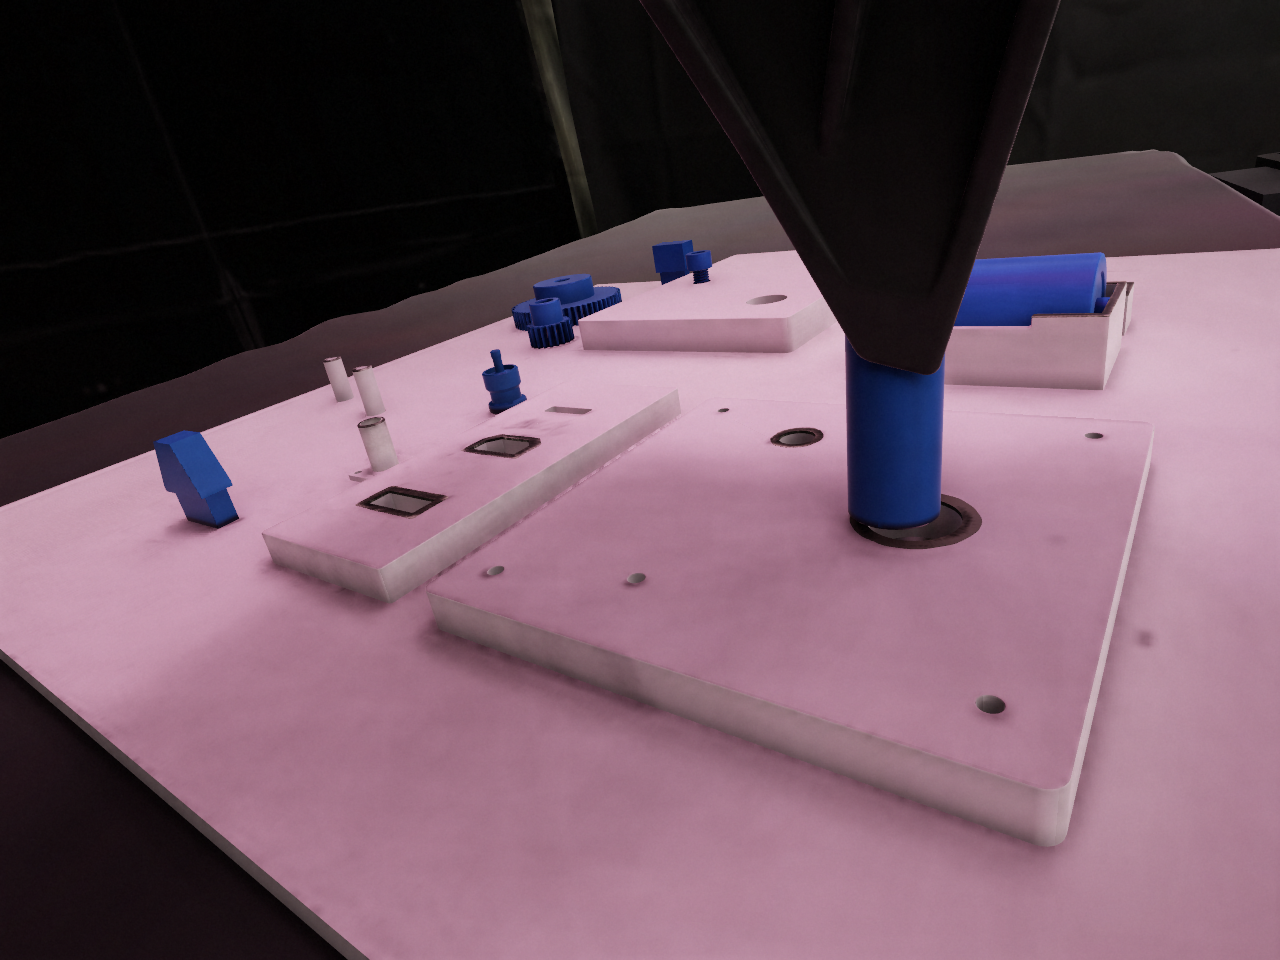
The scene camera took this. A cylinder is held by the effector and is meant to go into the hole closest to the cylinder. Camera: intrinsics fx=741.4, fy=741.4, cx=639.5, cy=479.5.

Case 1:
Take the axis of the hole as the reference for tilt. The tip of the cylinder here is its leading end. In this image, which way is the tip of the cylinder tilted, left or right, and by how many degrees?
Left, 2 degrees
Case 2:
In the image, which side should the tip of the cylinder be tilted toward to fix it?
Right
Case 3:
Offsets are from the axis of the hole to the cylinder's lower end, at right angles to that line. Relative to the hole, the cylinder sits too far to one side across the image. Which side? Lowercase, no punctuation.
left
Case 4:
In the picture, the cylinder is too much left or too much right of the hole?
Too much left
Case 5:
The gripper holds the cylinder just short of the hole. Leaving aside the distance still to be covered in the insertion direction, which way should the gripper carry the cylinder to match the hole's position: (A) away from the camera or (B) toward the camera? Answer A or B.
A
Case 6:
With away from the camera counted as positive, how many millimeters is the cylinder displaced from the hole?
-2.1 mm
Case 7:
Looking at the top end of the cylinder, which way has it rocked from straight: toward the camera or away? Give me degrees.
Away from the camera, 4°
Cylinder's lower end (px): [893, 512]
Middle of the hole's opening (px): [912, 518]
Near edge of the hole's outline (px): [913, 541]
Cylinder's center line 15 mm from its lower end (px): [893, 434]
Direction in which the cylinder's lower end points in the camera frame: [0.11, 0.93, 0.35]
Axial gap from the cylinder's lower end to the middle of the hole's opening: 0.23 cm
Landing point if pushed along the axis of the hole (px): [893, 523]
